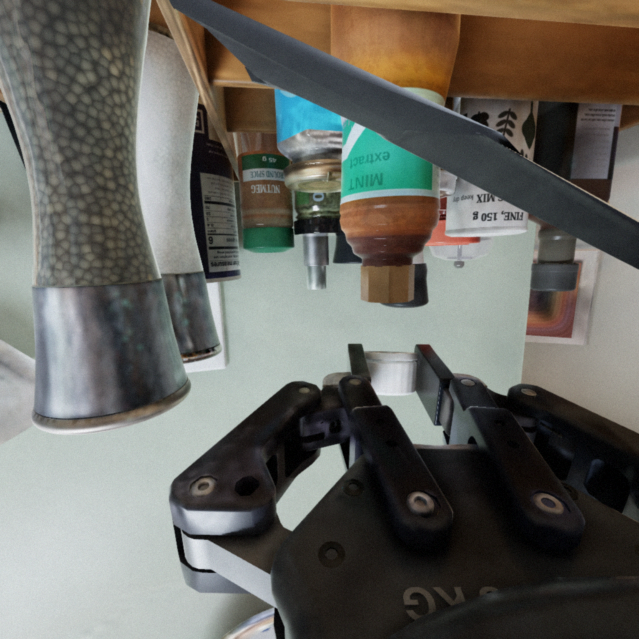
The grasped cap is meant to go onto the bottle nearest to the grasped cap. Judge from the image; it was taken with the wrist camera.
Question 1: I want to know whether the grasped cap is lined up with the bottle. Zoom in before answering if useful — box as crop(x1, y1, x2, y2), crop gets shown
crop(290, 260, 460, 430)
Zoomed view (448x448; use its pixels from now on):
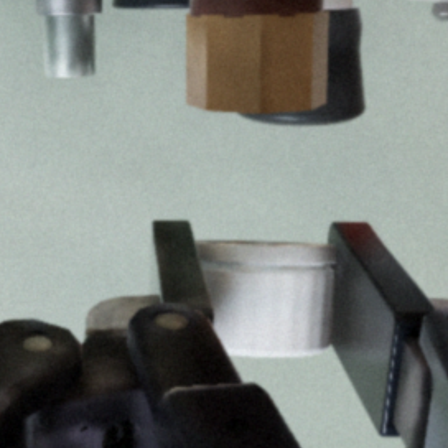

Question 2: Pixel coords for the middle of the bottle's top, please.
(255, 103)

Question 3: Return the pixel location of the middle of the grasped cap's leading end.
(254, 242)

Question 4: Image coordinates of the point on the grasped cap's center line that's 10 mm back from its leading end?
(254, 296)

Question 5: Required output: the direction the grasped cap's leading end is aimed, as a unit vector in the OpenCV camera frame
[0.02, -1.00, 0.07]

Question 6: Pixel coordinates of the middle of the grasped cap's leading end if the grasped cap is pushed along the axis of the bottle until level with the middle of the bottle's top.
(256, 102)

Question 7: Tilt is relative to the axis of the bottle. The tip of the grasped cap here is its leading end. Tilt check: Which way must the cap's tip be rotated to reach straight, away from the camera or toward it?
The tip must be rotated 15° toward the camera.

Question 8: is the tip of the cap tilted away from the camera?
yes

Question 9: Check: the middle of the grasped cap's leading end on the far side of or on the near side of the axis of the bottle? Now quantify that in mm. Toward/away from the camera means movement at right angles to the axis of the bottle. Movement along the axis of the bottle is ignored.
Far side, 2 mm

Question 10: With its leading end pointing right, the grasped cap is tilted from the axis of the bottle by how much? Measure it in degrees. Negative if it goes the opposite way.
0
